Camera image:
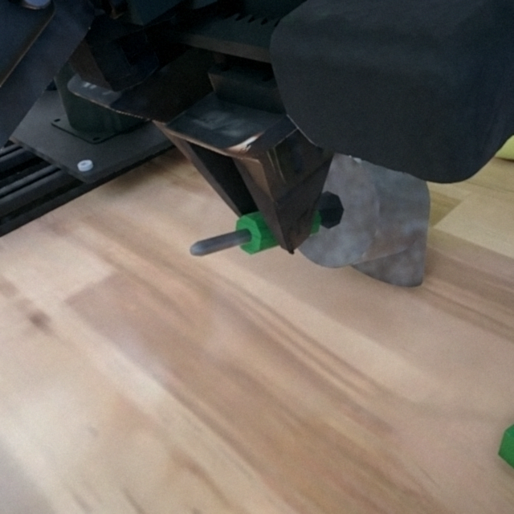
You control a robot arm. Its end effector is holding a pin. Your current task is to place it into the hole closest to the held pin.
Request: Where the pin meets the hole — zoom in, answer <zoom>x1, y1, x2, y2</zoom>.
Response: <zoom>190, 110, 420, 340</zoom>
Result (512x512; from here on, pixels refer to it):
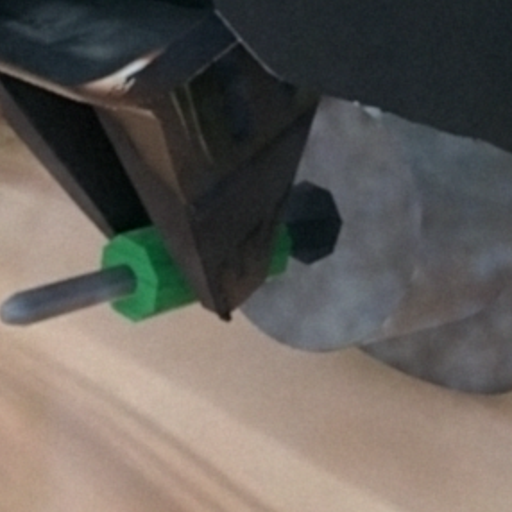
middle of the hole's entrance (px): (306, 222)
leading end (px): (261, 241)
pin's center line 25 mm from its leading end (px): (153, 271)
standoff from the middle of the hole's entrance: 18 mm
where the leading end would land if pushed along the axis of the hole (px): (323, 233)

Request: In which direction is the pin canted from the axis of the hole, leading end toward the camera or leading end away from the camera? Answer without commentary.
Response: toward

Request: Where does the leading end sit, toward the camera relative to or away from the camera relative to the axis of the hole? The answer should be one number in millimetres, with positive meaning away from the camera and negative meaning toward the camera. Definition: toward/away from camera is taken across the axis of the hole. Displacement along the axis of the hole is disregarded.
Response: -3

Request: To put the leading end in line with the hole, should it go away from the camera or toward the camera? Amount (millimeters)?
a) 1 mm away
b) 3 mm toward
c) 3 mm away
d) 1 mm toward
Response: c
